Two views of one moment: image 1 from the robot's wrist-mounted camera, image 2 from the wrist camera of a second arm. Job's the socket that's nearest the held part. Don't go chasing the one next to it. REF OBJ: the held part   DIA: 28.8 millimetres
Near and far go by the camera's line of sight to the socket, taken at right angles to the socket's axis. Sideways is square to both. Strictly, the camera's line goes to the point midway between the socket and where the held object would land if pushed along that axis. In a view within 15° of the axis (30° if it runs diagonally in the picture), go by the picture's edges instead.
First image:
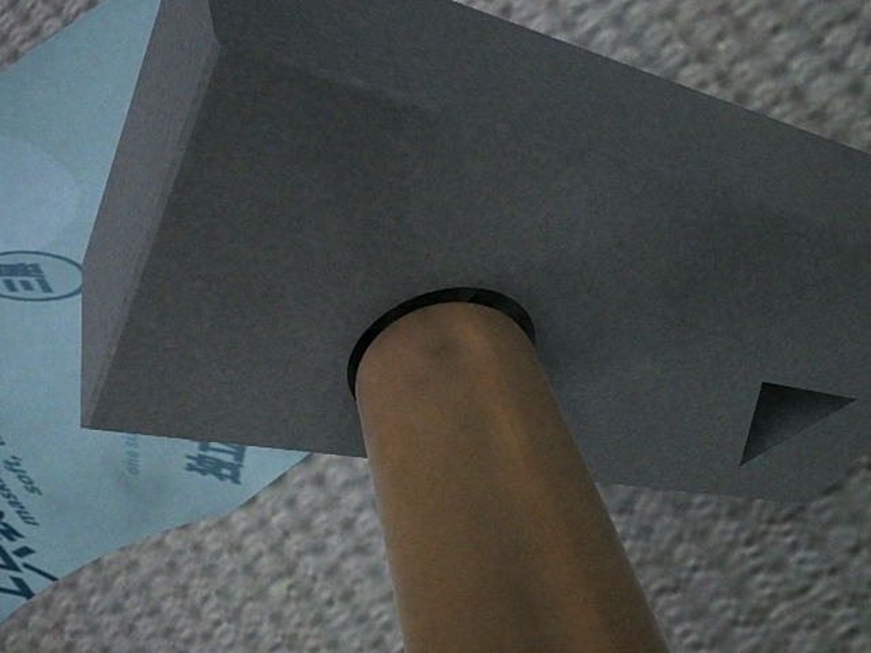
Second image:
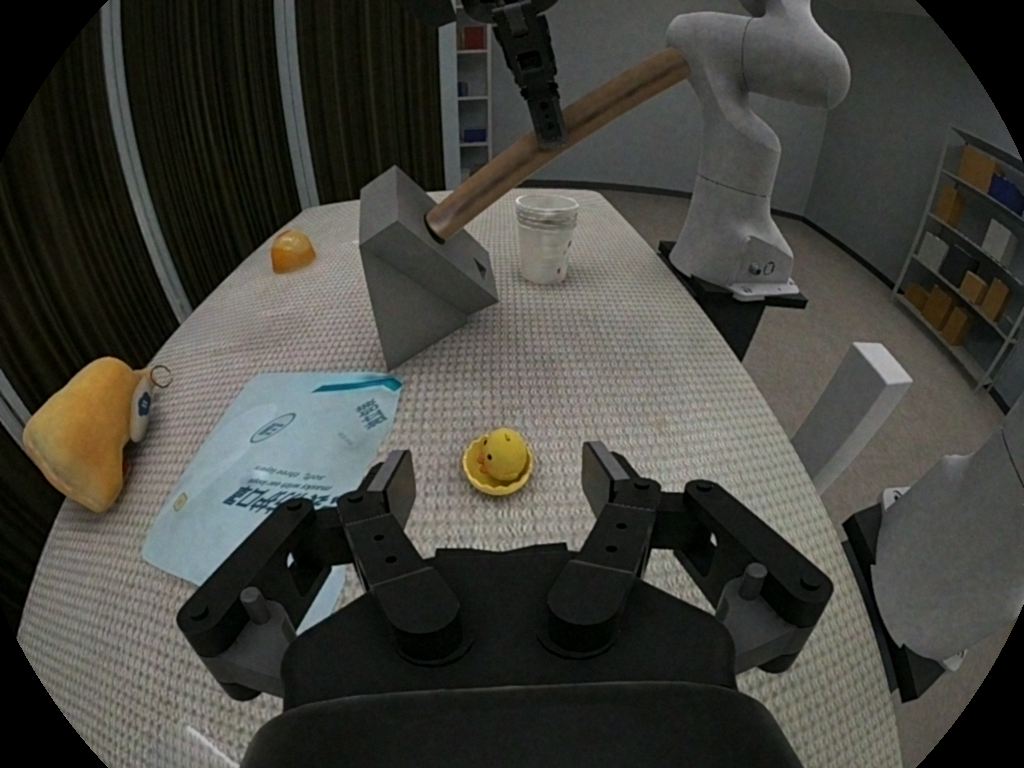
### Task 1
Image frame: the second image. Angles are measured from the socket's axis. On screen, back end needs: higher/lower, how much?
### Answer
Lower, 11°

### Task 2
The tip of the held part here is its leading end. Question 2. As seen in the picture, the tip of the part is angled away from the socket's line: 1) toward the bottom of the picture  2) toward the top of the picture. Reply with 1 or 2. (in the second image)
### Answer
1
